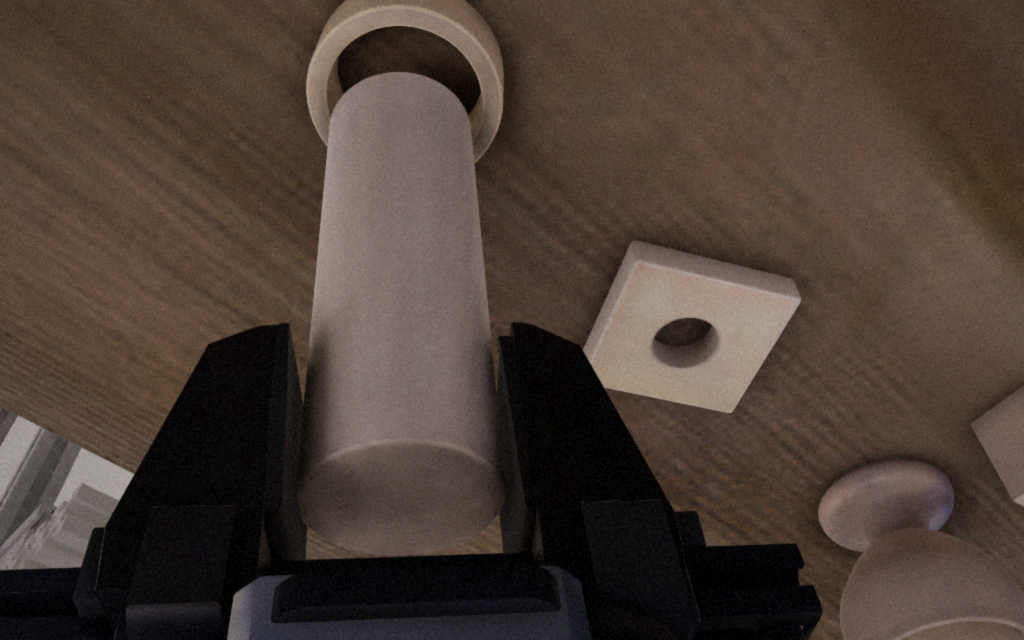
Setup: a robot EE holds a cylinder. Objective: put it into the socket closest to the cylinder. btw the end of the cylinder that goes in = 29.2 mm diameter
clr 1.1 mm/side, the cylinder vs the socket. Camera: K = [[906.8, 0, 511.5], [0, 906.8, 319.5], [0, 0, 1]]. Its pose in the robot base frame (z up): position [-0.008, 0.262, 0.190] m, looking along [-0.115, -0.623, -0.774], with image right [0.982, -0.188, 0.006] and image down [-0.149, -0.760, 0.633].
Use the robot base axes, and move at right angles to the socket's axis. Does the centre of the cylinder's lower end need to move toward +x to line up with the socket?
yes

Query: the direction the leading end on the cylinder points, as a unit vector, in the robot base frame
[-0.06, 0.13, -0.99]

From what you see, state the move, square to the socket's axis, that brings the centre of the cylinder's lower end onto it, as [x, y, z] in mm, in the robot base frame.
[1.6, 4.5, 0.0]

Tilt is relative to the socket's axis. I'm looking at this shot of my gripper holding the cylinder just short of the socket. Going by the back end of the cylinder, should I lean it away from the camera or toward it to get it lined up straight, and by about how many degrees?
Toward the camera, 5°

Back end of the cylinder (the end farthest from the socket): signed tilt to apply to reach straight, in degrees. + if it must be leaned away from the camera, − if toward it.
-5°

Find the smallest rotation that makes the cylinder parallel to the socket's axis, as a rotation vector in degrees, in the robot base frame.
[-7, -4, 0]

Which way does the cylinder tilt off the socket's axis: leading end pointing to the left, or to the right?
left

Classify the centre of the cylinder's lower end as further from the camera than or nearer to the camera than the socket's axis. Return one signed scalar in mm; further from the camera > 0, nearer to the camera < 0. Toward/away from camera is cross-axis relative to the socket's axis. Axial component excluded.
+5

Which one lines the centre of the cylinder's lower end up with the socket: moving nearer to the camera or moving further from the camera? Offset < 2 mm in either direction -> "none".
nearer
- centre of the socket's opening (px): (404, 103)
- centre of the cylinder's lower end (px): (400, 133)
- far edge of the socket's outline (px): (391, 171)
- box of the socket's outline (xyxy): [325, 26, 483, 172]
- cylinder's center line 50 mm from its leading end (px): (402, 302)
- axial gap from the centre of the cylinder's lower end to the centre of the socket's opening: 4 mm
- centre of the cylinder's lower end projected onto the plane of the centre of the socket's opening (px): (402, 124)
